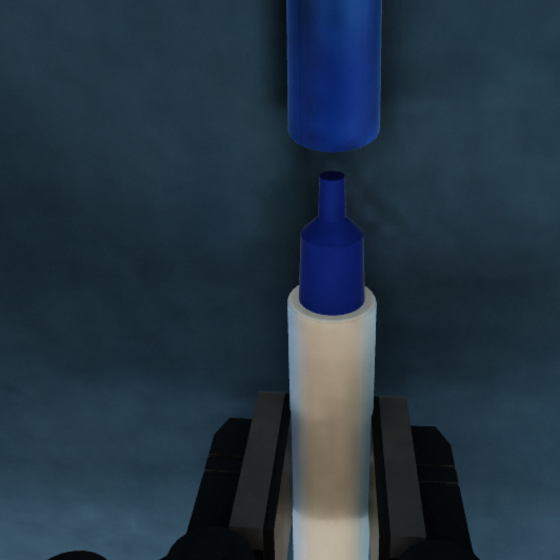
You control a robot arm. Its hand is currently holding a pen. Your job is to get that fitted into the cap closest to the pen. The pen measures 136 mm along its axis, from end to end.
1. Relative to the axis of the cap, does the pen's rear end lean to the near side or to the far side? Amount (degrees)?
11° to the near side

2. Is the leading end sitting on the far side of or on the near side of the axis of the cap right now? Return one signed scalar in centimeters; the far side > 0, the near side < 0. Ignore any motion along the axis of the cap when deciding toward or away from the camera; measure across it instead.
-0.4

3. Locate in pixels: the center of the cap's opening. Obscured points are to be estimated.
(333, 128)

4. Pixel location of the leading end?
(332, 175)

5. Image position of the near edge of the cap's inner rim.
(333, 151)

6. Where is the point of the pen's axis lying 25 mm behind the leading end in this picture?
(331, 313)

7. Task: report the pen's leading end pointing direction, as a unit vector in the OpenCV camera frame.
[-0.04, -0.91, -0.41]

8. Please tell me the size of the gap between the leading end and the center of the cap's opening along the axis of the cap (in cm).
0.6

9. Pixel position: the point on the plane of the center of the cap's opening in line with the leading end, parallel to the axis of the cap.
(332, 142)

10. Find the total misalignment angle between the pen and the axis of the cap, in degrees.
11
